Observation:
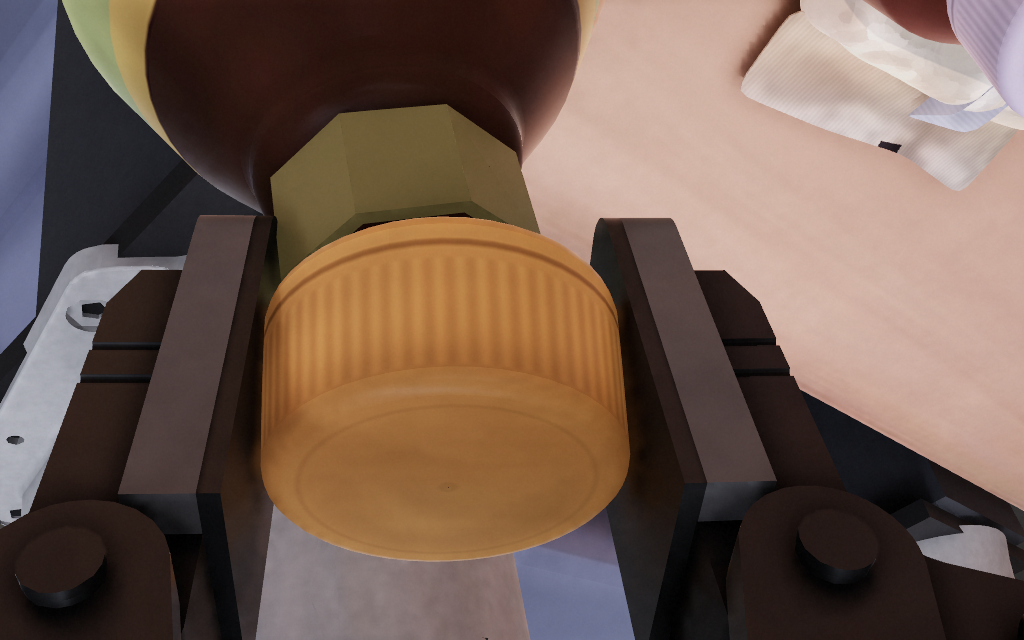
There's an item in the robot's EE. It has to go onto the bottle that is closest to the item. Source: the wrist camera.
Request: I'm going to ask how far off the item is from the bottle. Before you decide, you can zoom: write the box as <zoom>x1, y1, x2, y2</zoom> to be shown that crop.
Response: <zoom>160, 90, 670, 600</zoom>
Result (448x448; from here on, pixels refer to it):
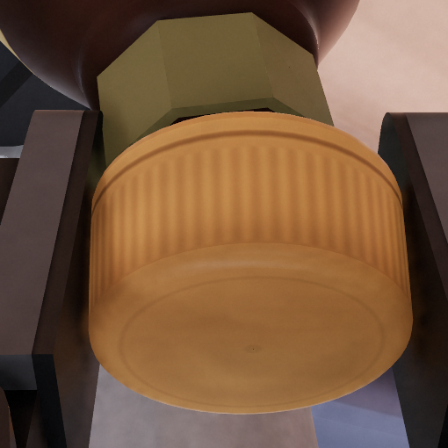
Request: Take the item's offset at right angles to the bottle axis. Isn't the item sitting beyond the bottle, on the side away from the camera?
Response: No
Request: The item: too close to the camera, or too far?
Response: Too close
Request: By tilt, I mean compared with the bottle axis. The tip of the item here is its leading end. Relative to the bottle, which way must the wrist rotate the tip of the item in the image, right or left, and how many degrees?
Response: Left, 8 degrees
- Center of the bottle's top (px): (225, 181)
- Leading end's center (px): (248, 210)
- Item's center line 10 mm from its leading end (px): (250, 291)
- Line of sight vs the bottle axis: 51 degrees
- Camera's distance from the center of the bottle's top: 10.4 cm
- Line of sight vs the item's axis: 53 degrees
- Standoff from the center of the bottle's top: 6.1 mm
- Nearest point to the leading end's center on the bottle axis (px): (234, 226)
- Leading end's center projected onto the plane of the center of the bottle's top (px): (238, 165)
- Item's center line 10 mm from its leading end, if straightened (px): (265, 290)
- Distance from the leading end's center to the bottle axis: 2.9 mm
